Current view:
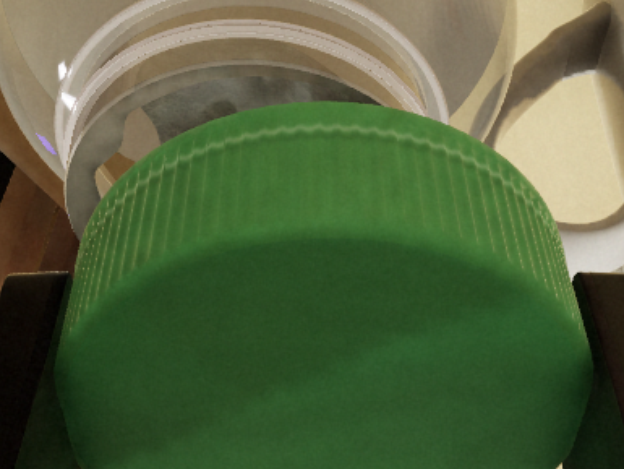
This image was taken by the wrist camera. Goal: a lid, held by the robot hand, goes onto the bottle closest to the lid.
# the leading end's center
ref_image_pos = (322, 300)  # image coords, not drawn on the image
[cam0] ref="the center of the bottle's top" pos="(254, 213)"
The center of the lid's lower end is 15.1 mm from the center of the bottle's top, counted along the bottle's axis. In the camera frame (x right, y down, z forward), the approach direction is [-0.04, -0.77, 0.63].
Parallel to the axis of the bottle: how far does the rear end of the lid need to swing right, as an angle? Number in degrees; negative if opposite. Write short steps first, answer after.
Leading end at (322, 300)
10 mm back along its center line: (324, 363)
If it were straight, that would be at (325, 367)
The difference has a component of 0.9 px left
At about 8.66 px/mm, that's 0.9 / 8.66 = 0.1 mm
Its rear end leans asin(0.1 / 10) = 1° that way, so its leading end points right
=> 1

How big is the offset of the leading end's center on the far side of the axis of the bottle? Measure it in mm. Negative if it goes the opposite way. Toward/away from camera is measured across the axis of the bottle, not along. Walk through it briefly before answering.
Leading end at (322, 300), bottle at (254, 213)
Gap along the axis ≈ 15.1 mm
Pushed straight on, it lands at (319, 211)
Its miss has a component of 1.9 px towards the camera
Scale that way ≈ 5.33 px/mm
Offset = 1.9 / 5.33 = 0.4 mm
=> -0.4

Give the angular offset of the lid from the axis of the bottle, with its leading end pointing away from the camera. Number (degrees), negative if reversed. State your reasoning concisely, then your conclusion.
Leading end at (322, 300)
10 mm back along its center line: (324, 363)
If it were straight, that would be at (325, 367)
The difference has a component of 4.0 px towards the camera
At about 5.06 px/mm, that's 4.0 / 5.06 = 0.8 mm
Its rear end leans asin(0.8 / 10) = 5° that way, so its leading end points away from the camera
=> 5
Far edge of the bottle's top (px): (259, 328)
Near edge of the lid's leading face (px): (328, 98)
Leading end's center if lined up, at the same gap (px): (252, 302)
